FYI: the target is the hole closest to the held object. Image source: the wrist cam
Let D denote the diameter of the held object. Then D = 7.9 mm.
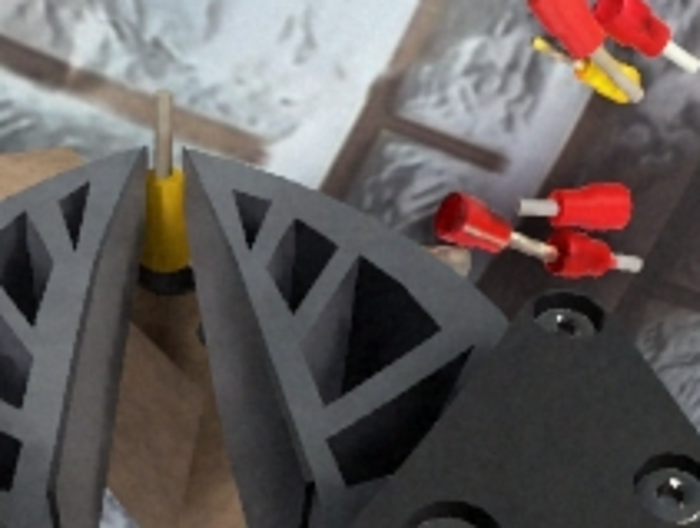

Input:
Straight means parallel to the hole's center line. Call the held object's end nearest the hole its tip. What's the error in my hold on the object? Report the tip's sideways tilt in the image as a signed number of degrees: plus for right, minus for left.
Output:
8°
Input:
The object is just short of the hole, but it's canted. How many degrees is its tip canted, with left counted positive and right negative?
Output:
-8°
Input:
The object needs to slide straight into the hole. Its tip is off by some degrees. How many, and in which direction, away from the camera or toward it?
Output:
5 degrees, away from the camera.
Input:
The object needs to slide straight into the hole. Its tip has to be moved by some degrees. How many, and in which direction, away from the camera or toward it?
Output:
5 degrees, toward the camera.
